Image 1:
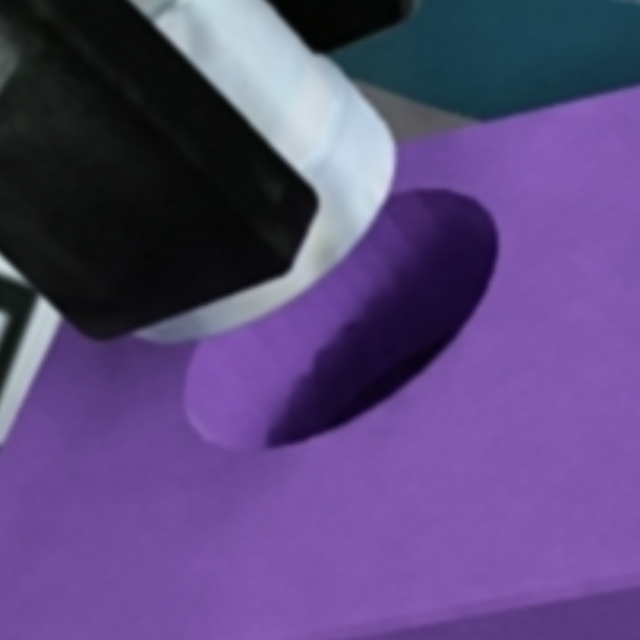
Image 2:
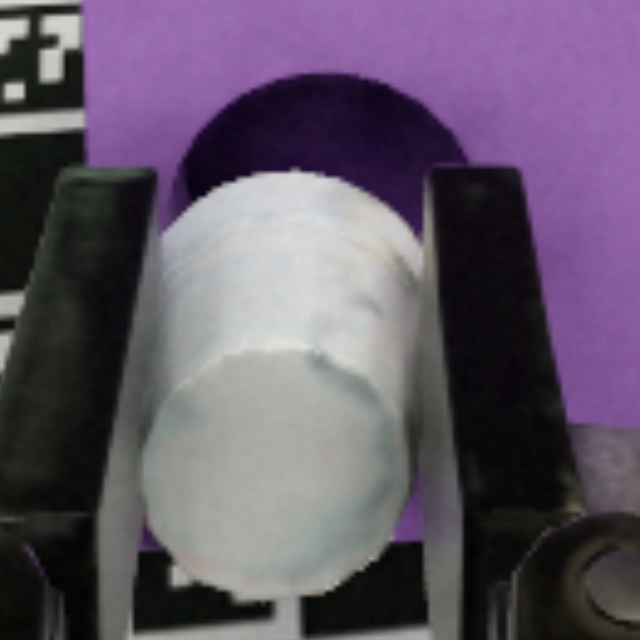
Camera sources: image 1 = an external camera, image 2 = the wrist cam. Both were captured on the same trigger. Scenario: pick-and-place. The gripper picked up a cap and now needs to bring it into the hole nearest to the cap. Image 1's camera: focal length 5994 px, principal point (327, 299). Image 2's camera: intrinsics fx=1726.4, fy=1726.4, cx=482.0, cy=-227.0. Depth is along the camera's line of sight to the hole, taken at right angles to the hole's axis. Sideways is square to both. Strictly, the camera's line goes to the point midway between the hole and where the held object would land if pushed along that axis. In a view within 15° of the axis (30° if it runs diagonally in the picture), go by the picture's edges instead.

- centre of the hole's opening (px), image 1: (339, 317)
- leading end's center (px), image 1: (253, 226)
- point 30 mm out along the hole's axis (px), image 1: (125, 29)
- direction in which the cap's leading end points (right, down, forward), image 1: [0.48, 0.69, 0.53]
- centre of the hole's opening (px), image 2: (324, 225)
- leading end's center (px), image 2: (287, 316)
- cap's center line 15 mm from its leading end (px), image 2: (280, 408)
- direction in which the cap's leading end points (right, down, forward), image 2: [-0.08, -0.14, 0.99]
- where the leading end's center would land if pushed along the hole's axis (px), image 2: (291, 271)
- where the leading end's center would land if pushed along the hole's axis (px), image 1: (307, 299)
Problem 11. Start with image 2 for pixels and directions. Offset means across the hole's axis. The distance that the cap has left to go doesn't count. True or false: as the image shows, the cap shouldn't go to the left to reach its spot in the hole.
True
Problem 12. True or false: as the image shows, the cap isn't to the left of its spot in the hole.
False
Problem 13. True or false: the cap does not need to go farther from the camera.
True
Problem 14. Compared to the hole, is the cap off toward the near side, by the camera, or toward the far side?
Toward the far side, 4.3 mm.
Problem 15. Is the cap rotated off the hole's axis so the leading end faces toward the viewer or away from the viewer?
away
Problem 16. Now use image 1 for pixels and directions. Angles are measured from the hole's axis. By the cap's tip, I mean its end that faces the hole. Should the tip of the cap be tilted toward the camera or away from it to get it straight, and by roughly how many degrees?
Toward the camera, 2.2°
